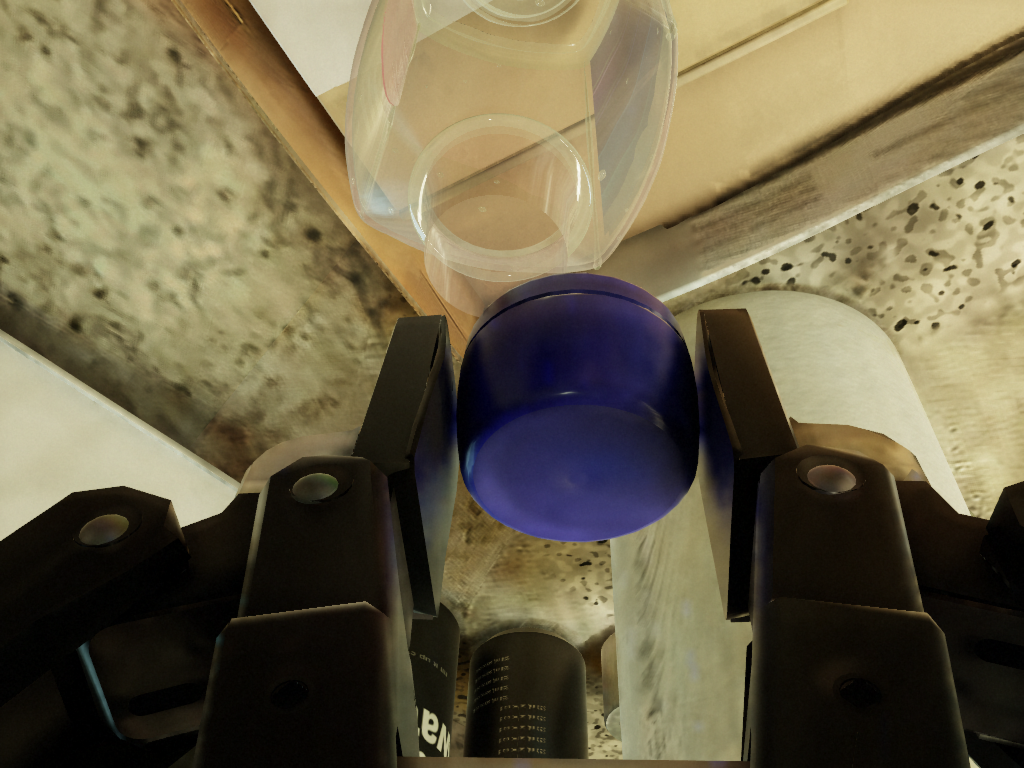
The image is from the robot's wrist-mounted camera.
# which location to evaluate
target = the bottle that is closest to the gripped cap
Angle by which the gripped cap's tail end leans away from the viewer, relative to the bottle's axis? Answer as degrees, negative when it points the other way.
6
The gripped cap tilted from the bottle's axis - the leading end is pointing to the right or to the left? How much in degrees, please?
0 degrees
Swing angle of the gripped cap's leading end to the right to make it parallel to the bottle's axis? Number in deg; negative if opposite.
0
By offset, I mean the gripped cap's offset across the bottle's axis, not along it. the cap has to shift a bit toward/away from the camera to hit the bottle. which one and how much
away, 1 mm
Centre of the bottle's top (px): (495, 260)
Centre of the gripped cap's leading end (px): (575, 355)
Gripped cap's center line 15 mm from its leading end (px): (577, 436)
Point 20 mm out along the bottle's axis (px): (489, 335)
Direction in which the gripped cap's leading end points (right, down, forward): [0.03, -0.70, 0.71]
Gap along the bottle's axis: 26 mm
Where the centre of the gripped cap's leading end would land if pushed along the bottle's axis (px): (572, 256)
